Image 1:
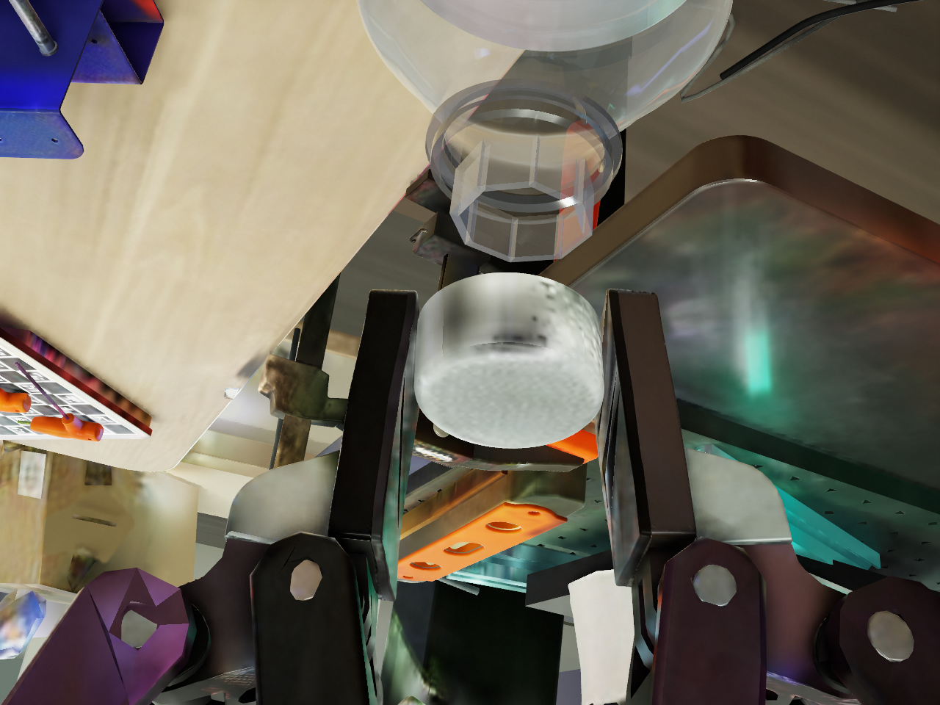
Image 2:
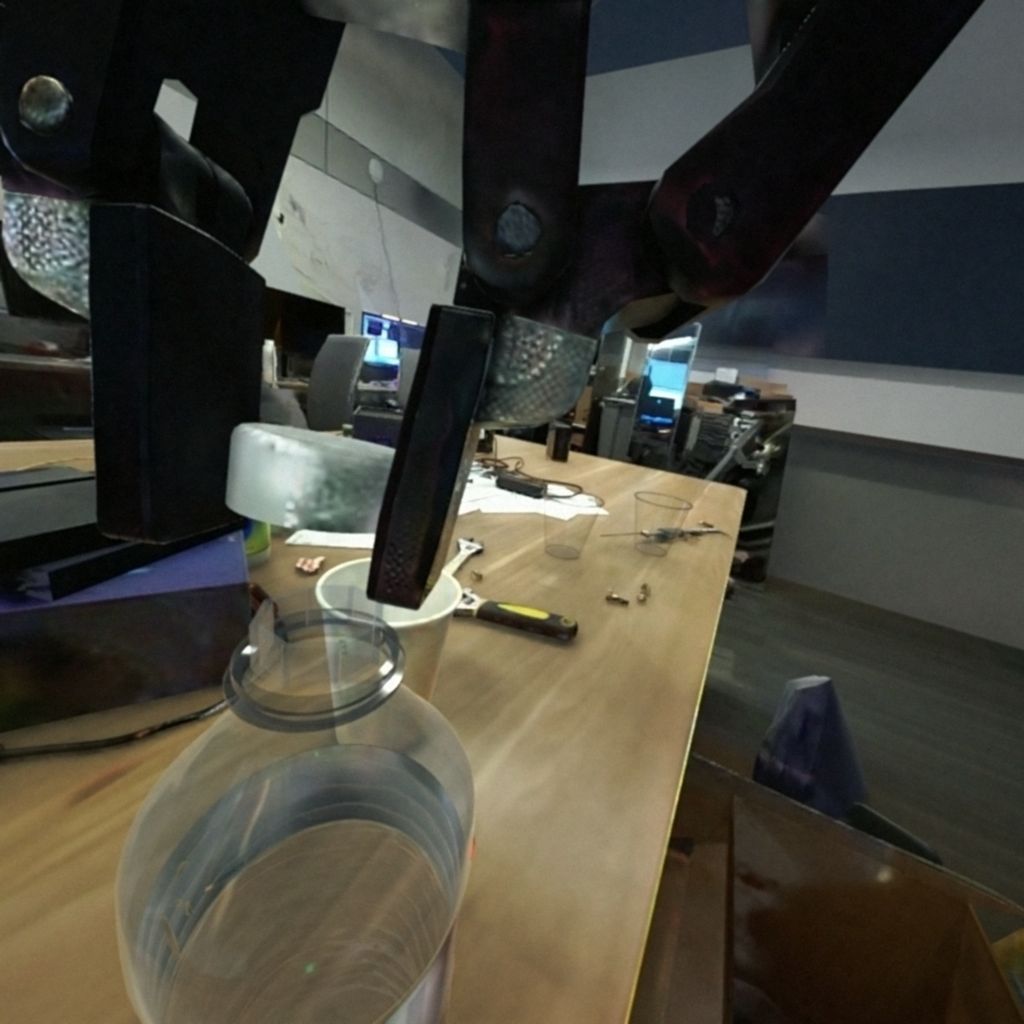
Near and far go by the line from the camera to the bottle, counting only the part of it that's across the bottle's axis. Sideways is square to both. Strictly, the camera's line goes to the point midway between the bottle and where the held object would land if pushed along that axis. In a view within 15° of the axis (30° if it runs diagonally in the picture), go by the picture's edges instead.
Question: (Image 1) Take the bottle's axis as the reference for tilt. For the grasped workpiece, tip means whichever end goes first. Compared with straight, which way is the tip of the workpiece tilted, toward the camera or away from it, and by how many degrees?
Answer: Away from the camera, 8.3°

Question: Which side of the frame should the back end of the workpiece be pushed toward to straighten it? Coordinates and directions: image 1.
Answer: Left

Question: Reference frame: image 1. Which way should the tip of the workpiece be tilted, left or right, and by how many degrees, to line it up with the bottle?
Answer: Right, 3.7 degrees

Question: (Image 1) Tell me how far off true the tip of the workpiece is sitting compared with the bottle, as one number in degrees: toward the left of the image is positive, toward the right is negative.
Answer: 3.7°
